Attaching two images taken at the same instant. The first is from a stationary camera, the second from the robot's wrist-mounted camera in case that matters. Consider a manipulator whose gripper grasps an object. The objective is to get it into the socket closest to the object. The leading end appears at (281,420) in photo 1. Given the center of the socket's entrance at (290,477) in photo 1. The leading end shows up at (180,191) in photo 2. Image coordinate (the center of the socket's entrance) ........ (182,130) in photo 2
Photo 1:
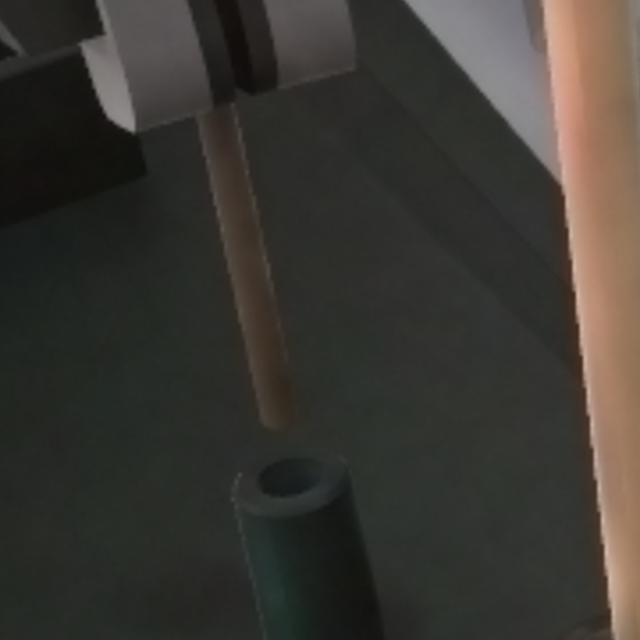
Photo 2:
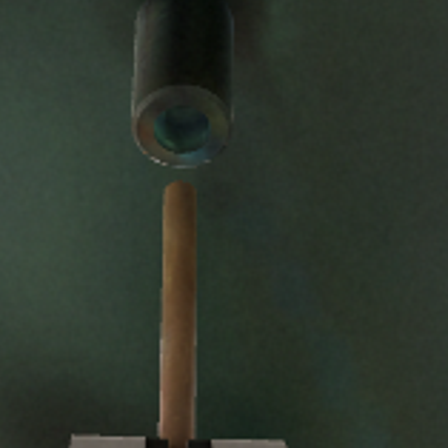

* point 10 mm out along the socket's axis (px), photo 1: (262,352)
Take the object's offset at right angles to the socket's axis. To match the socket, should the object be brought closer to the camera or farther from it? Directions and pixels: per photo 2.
Closer
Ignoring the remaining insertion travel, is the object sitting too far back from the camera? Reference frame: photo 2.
Yes.
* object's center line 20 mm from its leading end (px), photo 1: (227,166)
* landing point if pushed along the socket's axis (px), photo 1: (296,489)
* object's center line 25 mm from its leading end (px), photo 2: (177,422)
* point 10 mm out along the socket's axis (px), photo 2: (180,212)
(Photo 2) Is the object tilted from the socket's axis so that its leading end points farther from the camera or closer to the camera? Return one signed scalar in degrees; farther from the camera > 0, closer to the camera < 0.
-1
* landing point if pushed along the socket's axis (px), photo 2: (181,146)
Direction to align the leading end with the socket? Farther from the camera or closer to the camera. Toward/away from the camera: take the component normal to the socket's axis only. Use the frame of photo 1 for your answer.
farther
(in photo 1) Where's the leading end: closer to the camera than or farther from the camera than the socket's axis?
closer
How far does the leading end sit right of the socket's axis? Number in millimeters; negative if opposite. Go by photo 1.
0
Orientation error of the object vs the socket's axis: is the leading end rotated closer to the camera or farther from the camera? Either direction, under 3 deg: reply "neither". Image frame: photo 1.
neither
